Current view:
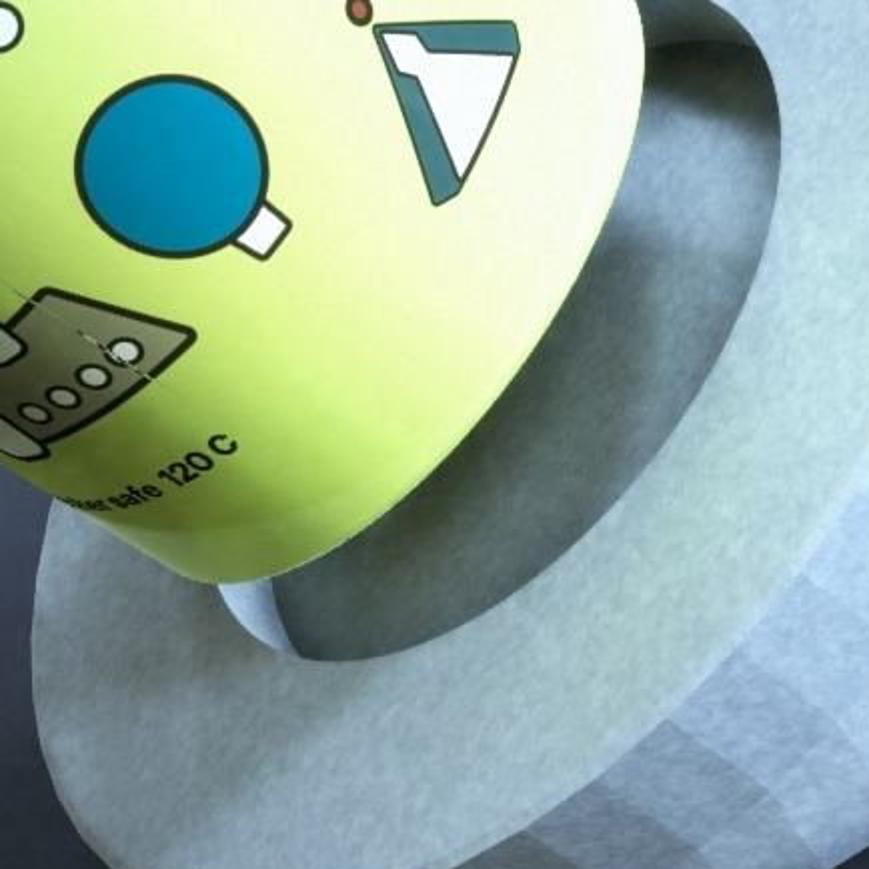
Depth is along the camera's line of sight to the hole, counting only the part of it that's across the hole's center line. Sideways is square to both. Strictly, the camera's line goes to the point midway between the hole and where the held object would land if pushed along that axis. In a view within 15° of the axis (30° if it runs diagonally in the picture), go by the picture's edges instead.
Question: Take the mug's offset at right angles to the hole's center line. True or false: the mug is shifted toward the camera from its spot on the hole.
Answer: False

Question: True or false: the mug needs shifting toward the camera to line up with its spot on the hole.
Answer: True

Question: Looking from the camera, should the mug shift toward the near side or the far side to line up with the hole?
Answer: Near side

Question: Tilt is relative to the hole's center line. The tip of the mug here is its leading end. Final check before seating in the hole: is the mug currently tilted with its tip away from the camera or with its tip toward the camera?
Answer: It is tilted with its tip 5.1° toward the camera.

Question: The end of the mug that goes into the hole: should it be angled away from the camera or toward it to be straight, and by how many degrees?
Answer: Away from the camera, 5.1°

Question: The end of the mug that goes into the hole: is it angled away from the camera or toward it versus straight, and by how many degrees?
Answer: Toward the camera, 5.1°
